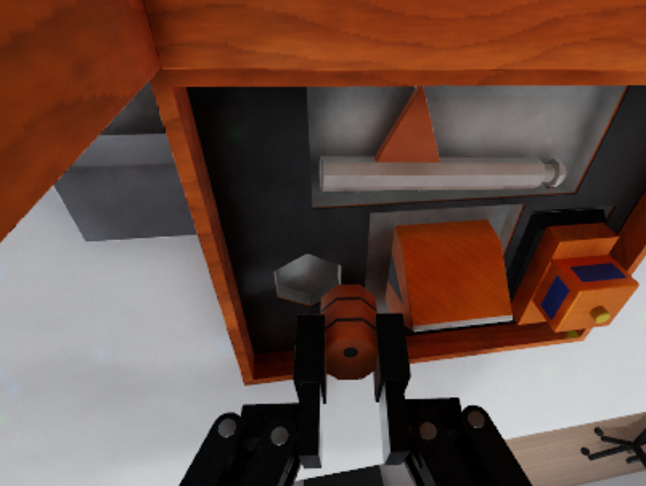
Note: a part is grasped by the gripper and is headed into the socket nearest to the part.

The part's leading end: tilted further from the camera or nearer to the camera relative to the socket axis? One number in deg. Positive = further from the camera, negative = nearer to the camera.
7.6

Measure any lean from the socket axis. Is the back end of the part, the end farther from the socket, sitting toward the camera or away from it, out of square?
Toward the camera

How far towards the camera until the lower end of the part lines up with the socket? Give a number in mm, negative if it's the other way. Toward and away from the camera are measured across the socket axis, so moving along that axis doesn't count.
6.9

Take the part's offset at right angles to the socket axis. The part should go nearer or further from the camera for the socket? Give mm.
Nearer, 6.9 mm.

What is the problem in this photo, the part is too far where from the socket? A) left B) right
B

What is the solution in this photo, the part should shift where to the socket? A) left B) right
A
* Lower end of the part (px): (348, 304)
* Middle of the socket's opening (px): (309, 282)
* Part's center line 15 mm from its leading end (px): (349, 342)
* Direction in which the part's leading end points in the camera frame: [-0.06, -0.59, 0.80]
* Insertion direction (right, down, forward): [-0.18, -0.68, 0.71]
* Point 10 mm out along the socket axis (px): (312, 309)
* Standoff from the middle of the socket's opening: 4.1 mm
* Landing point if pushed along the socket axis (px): (345, 293)
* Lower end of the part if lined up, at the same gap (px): (310, 293)
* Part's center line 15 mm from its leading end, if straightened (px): (357, 346)
